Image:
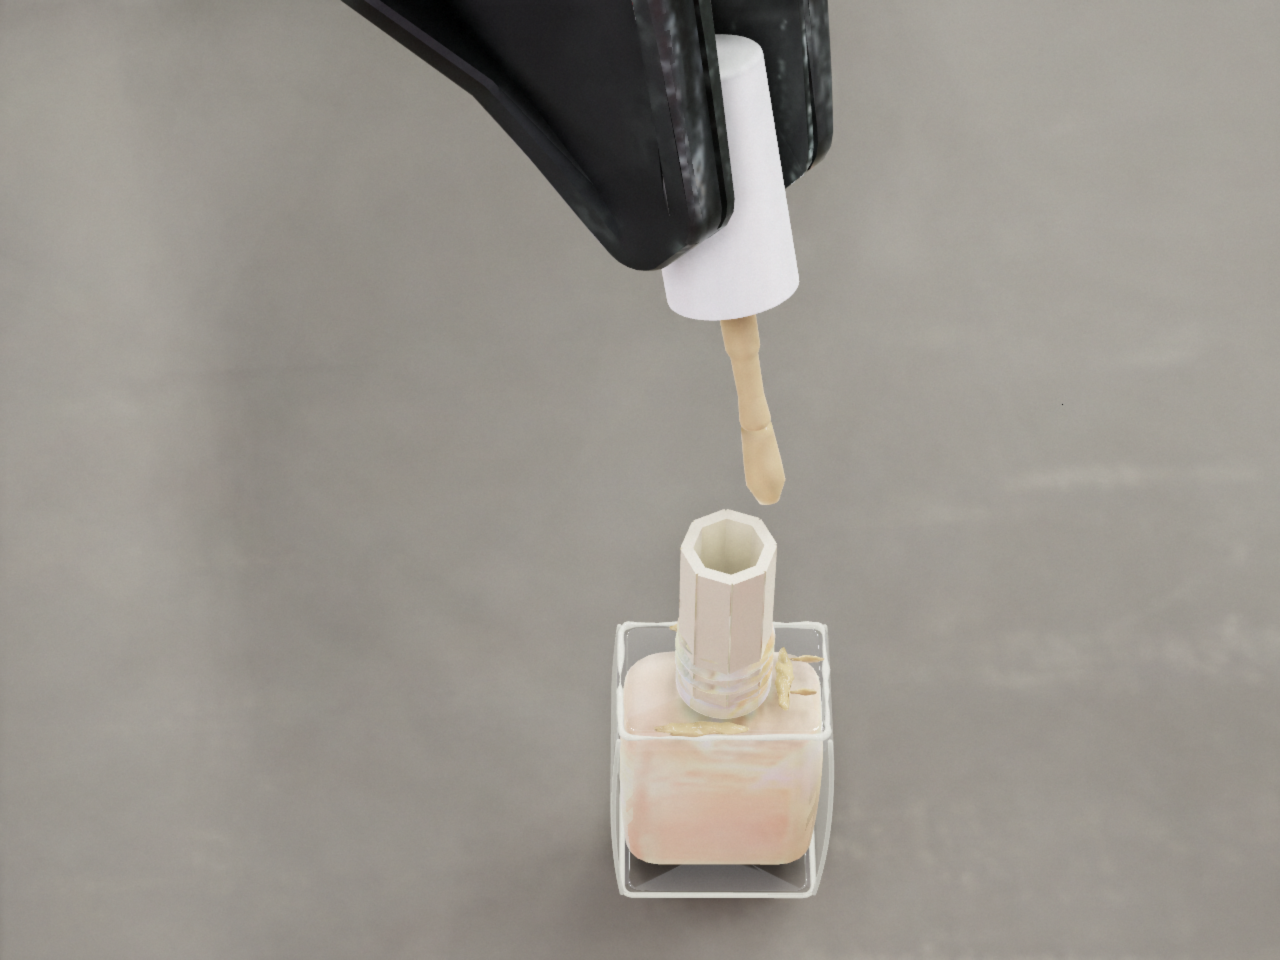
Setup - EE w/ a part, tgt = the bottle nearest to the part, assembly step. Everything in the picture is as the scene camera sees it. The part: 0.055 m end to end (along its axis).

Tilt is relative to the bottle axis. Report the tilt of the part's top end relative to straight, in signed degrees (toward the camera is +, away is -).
-22°

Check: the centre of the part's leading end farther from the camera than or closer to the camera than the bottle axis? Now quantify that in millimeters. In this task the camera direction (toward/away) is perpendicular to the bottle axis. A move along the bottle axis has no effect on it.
4 mm farther

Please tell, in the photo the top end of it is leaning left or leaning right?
left

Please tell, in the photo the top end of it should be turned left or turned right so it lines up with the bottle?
right
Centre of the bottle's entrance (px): (728, 546)
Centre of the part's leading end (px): (769, 501)
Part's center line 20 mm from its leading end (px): (742, 347)
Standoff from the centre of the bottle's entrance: 4 mm
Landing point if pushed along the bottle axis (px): (767, 522)
